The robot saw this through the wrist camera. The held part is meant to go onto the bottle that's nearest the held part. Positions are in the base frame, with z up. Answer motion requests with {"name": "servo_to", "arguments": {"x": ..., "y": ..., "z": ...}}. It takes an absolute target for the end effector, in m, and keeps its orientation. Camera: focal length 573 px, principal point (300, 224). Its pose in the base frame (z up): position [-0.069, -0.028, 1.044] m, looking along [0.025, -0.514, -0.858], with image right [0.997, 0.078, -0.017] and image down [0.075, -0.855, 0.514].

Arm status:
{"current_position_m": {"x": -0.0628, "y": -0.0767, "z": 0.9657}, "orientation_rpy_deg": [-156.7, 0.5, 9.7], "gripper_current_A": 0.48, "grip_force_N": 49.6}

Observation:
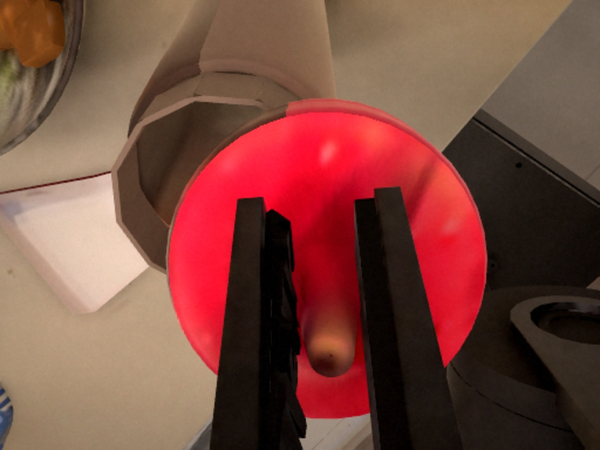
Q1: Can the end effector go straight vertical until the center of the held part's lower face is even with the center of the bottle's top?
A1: {"name": "servo_to", "arguments": {"x": -0.0628, "y": -0.0767, "z": 0.9495}}
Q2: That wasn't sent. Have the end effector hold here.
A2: {"name": "servo_to", "arguments": {"x": -0.0628, "y": -0.0767, "z": 0.9657}}
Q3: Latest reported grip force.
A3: 49.6 N
